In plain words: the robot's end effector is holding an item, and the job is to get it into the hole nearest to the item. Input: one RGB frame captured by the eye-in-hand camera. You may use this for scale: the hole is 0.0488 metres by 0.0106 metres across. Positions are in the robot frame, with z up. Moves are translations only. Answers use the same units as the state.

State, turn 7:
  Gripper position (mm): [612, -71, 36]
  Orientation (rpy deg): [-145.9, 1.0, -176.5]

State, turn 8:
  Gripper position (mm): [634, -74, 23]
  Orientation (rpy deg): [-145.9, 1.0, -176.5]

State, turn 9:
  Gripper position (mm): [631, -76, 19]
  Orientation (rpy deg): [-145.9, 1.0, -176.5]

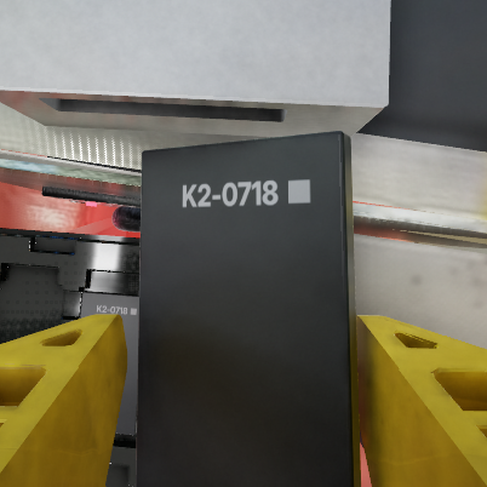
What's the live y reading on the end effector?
-76
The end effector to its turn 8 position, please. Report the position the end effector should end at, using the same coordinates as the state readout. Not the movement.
[634, -74, 23]
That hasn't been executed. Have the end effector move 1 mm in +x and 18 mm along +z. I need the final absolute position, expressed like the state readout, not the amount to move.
[632, -76, 37]
